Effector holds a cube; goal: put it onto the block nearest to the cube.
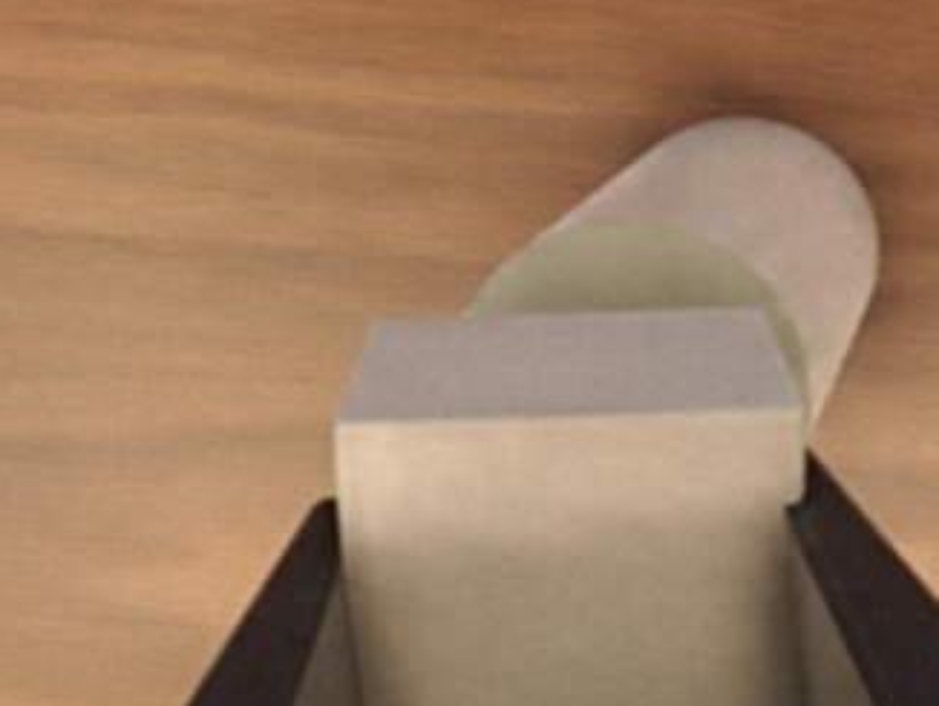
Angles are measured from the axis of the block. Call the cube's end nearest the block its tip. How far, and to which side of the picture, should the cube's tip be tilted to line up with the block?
4° to the right
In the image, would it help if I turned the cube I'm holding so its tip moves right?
Yes
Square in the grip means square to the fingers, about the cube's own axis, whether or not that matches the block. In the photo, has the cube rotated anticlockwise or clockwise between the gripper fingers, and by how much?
It has rotated 5° clockwise between the fingers.
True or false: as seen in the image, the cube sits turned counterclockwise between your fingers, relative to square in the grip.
False
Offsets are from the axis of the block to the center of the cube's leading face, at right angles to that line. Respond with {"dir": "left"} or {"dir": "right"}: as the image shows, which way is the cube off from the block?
{"dir": "left"}
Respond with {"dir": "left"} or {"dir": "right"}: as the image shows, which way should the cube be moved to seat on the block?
{"dir": "right"}
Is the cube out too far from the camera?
Yes
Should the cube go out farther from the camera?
No
